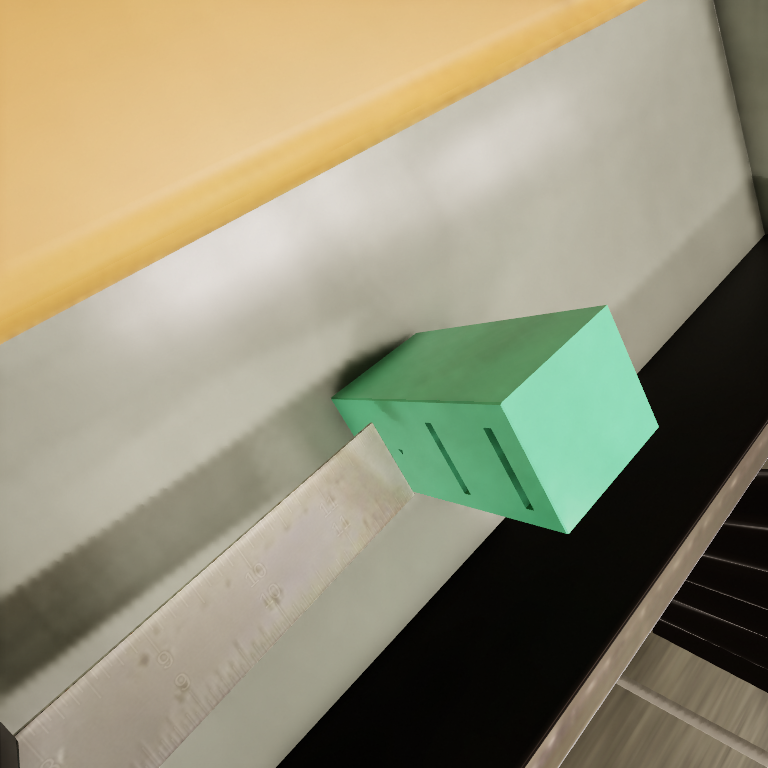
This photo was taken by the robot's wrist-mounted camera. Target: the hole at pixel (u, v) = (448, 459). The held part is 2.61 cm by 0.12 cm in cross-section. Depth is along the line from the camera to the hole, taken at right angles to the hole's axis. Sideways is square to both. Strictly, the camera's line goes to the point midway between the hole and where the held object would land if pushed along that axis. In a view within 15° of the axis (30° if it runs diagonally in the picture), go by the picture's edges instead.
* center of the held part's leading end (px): [392, 459]
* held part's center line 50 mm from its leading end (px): [265, 582]
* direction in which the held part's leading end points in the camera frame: [0.63, -0.52, 0.58]
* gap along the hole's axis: 15.9 mm
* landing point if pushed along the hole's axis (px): [429, 427]
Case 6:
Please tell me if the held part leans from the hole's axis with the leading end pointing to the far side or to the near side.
far side
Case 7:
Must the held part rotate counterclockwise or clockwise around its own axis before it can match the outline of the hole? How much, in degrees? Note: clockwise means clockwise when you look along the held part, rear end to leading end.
clockwise, 2.5°
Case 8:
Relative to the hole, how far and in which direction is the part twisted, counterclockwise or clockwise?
It's twisted 2.5° counterclockwise.
